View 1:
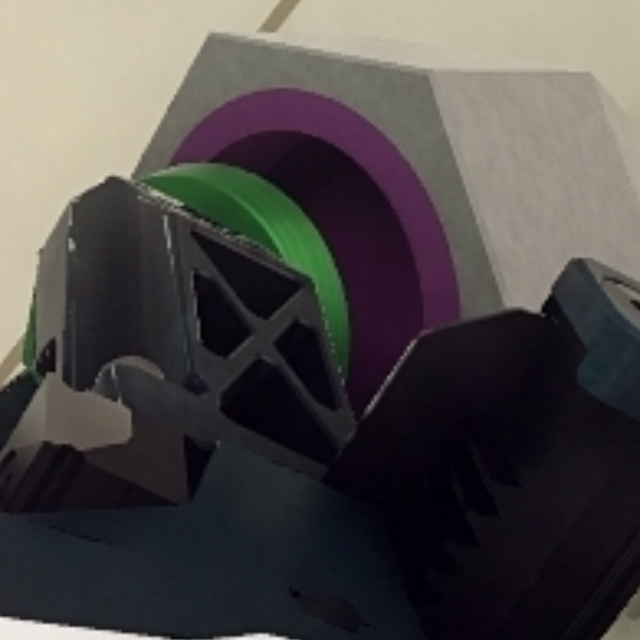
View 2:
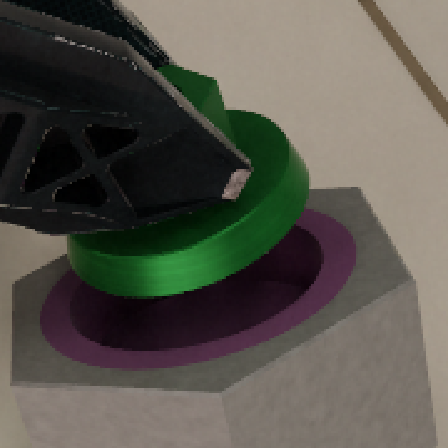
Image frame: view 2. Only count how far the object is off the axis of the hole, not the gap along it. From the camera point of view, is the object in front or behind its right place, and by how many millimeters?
Behind, 5 mm

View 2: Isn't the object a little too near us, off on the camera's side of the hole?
No

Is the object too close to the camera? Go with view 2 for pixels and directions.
No.

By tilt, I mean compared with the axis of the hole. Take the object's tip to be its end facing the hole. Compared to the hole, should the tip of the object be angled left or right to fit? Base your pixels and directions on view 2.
Left.

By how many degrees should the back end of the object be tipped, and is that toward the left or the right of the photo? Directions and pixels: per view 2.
5.0°, toward the right.

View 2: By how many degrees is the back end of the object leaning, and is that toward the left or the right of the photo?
5.0°, toward the left.

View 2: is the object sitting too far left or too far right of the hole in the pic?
too far right

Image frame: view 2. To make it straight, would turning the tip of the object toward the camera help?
Yes

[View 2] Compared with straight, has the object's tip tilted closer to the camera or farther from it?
Farther from the camera.

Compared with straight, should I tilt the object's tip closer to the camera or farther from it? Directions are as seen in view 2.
Closer to the camera.
